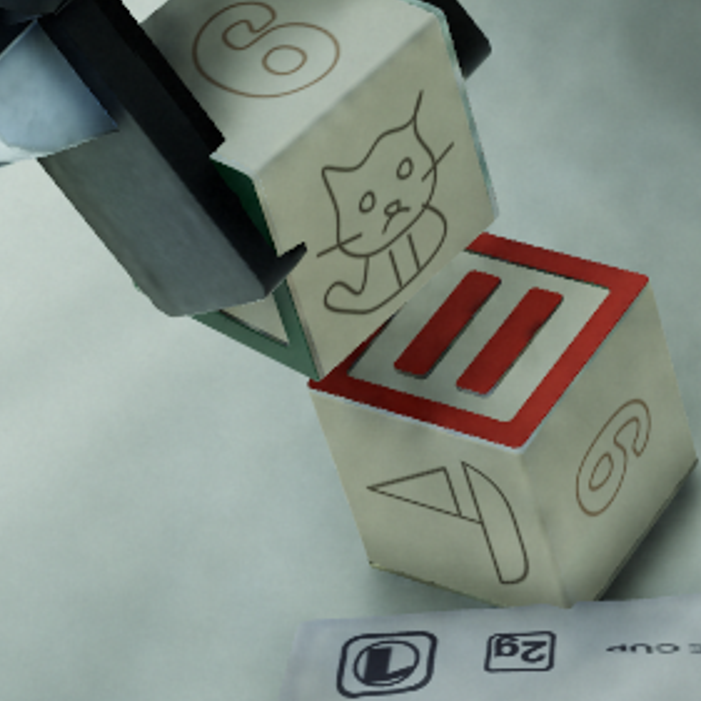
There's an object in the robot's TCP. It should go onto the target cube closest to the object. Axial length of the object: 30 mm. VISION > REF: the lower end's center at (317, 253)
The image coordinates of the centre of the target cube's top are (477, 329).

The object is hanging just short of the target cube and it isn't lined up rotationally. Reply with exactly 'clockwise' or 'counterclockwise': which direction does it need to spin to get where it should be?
counterclockwise
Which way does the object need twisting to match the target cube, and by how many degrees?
Counterclockwise, 9.7°
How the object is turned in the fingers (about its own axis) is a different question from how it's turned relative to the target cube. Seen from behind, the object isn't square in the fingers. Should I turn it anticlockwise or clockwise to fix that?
anticlockwise
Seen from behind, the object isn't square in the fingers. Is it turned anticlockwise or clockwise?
clockwise
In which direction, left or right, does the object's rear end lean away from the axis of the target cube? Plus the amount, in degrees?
0.9° right
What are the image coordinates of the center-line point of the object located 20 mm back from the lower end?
(273, 119)
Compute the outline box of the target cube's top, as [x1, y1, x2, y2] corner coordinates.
[301, 216, 652, 449]
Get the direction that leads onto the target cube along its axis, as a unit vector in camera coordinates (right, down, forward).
[0.20, 0.70, 0.69]
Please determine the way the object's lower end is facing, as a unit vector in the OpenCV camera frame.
[0.18, 0.70, 0.69]
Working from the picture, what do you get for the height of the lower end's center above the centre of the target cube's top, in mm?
15.9
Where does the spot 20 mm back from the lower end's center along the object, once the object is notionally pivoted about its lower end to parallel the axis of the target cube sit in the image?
(270, 119)
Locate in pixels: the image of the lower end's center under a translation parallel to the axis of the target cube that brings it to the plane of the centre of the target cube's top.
(352, 354)
